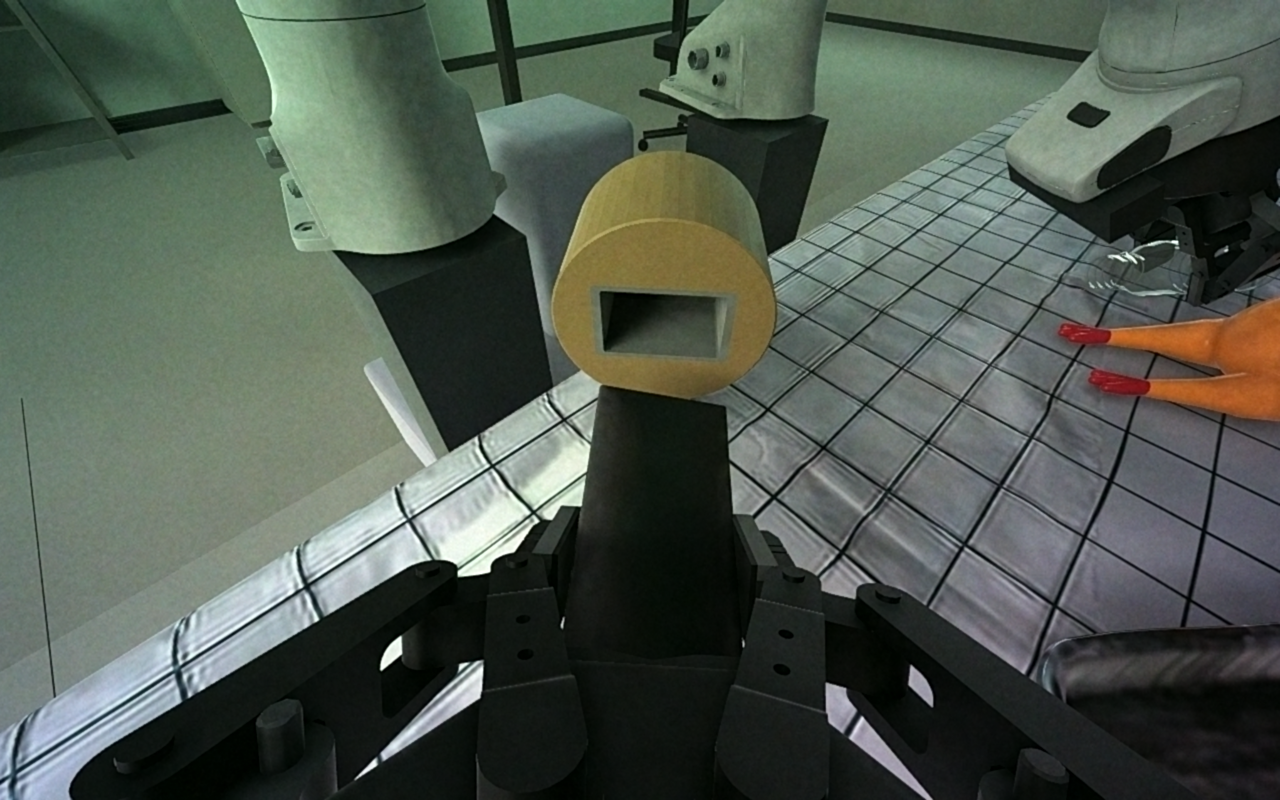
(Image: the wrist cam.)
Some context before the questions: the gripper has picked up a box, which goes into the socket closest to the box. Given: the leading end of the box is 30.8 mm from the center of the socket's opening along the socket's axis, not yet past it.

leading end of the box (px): [656, 418]
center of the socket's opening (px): [662, 326]
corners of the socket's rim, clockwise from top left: [599, 290], [729, 297], [718, 358], [603, 351]
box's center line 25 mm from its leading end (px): [654, 471]
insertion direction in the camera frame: [0.07, -0.74, 0.67]
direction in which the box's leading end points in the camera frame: [0.06, -0.74, 0.67]
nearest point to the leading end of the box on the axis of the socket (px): [658, 380]
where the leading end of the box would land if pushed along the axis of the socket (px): [660, 364]

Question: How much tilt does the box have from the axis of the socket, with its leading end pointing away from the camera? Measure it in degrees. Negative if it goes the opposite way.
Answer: -0.5

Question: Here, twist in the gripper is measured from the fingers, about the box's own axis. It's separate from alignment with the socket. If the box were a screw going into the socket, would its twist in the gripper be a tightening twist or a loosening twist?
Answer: It would be a tightening twist of 10.1 degrees.

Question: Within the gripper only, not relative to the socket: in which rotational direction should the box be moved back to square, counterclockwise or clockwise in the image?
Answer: Counterclockwise

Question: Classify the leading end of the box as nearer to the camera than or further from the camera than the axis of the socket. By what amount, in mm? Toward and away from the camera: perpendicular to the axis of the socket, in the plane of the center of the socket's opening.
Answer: further, 21 mm

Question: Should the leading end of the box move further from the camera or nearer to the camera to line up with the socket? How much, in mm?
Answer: nearer, 21 mm

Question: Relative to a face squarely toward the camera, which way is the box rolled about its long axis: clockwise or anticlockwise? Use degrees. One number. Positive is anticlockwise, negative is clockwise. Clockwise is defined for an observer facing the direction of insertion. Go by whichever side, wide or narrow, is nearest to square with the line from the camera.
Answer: -9.8

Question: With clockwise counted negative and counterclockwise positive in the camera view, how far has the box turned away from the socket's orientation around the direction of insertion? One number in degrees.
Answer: -9.4°

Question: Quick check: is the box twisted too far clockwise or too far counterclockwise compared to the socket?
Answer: clockwise
